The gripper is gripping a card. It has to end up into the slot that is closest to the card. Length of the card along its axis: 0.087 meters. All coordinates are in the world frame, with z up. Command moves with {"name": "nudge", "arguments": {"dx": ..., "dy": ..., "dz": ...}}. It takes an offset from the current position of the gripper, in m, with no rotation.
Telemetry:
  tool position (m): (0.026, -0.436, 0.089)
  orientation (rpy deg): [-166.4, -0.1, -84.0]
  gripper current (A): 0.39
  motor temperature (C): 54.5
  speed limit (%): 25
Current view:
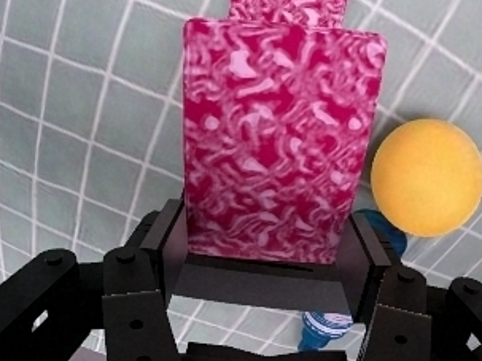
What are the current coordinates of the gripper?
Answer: (0.026, -0.436, 0.089)
